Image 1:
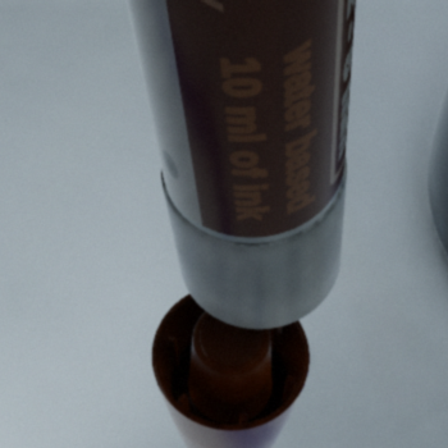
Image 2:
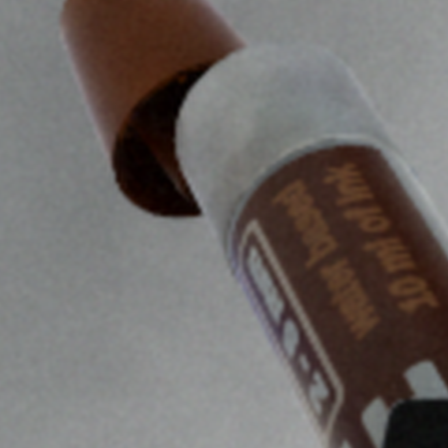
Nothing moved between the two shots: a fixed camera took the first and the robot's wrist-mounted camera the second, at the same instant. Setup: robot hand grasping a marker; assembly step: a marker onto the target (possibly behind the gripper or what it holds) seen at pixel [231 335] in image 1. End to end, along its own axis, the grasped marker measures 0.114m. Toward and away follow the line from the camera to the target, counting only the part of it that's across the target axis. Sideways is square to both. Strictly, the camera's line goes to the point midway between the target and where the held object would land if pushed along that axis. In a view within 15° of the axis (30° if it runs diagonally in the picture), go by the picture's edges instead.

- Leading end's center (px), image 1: [260, 259]
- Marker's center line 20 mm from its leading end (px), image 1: [251, 138]
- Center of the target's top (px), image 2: [226, 176]
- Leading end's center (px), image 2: [267, 122]
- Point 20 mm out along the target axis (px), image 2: [309, 314]
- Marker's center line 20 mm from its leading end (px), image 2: [340, 251]
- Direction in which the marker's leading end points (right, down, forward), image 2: [-0.29, -0.45, 0.85]
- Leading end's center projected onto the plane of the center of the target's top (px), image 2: [254, 102]
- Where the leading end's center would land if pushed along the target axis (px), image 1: [259, 272]
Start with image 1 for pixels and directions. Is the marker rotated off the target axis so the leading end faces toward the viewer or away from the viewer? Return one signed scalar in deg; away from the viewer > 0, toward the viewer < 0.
-4.1
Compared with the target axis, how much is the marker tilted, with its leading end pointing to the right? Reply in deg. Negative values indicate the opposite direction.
4.6
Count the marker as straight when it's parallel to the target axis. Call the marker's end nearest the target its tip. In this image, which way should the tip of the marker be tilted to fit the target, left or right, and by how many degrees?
Left, 4.6 degrees
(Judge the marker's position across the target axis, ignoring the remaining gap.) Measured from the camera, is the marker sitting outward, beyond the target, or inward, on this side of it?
Outward
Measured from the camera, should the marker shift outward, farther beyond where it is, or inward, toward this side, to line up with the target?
Inward
